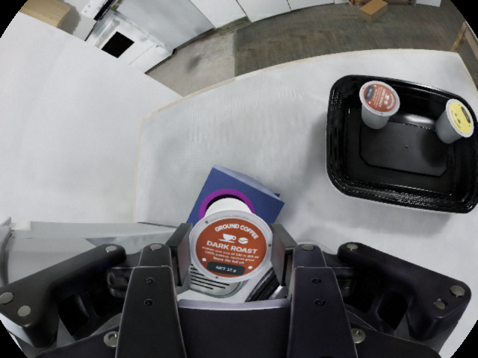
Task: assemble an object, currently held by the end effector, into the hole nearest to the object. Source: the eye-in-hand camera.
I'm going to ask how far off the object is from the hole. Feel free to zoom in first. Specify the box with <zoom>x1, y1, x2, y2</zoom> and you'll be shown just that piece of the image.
<zoom>170, 150, 300, 280</zoom>
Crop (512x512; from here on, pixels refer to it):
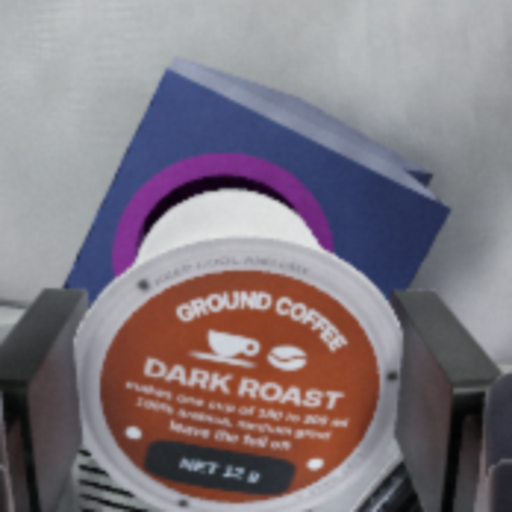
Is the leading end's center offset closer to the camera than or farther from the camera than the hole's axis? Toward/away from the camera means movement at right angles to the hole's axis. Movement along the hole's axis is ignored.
Closer
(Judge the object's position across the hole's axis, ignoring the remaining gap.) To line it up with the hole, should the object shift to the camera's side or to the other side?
the other side
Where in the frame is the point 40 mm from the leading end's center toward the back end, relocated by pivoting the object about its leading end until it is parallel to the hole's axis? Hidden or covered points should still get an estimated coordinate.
x=239, y=367
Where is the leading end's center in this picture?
x=229, y=276
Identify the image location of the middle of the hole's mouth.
x=223, y=261
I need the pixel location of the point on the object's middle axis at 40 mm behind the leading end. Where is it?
x=239, y=380
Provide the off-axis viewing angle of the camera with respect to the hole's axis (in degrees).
19 degrees
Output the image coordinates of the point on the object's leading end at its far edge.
x=237, y=356
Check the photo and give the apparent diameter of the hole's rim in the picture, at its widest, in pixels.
178 px
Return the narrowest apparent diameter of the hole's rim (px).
167 px
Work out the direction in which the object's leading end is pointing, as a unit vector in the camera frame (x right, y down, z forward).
[-0.09, -0.19, 0.98]
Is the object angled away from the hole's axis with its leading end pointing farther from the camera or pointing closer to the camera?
Closer
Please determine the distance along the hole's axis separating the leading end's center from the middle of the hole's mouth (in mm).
27 mm
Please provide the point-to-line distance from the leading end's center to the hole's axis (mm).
6 mm
